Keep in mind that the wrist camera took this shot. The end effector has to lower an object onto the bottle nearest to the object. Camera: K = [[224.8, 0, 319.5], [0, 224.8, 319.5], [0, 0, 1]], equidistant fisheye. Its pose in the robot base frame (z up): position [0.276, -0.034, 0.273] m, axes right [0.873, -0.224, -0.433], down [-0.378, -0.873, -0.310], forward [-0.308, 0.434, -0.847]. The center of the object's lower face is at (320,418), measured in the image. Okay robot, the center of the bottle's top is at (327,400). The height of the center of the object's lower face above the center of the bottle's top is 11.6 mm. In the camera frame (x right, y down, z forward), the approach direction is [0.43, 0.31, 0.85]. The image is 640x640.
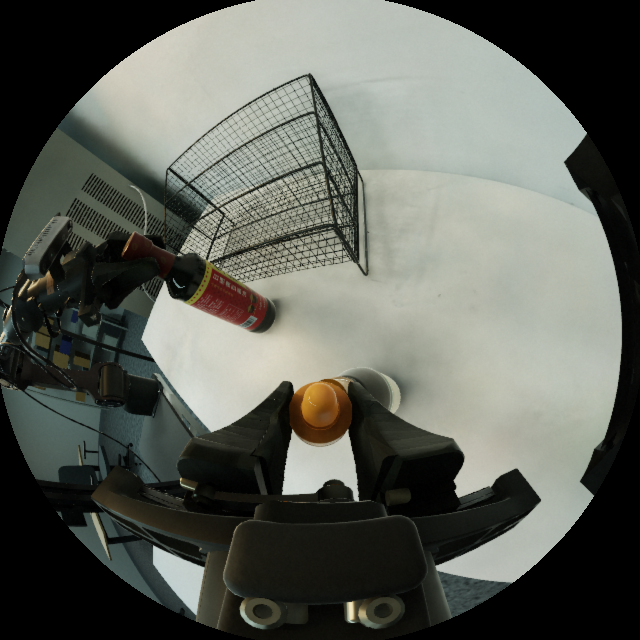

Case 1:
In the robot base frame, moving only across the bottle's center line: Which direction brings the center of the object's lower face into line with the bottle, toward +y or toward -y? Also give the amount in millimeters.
+y, 10 mm
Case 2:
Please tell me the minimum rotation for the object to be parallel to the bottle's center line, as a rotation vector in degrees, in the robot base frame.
[9, -28, 0]
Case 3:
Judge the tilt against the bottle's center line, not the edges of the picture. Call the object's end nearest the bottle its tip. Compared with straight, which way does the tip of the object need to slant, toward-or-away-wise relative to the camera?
Toward the camera
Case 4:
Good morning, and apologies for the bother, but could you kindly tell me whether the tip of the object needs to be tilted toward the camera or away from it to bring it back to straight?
Toward
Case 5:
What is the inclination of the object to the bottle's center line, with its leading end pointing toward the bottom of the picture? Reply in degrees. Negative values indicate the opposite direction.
13
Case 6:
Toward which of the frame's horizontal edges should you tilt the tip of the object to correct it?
Toward the top edge
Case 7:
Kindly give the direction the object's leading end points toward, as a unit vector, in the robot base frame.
[-0.47, -0.15, -0.87]
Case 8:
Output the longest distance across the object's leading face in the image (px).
58 px
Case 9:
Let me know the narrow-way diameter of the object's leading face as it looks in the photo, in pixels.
55 px
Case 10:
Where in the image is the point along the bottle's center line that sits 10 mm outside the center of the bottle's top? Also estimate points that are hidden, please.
(319,400)
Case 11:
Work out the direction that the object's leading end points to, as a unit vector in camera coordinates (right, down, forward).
[0.00, 0.58, 0.82]
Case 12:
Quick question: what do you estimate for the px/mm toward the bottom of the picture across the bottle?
1.7
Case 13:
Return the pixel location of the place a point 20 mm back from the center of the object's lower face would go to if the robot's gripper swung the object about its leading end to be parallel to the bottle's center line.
(301,421)
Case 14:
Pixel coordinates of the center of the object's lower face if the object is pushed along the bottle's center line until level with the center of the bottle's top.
(328,417)
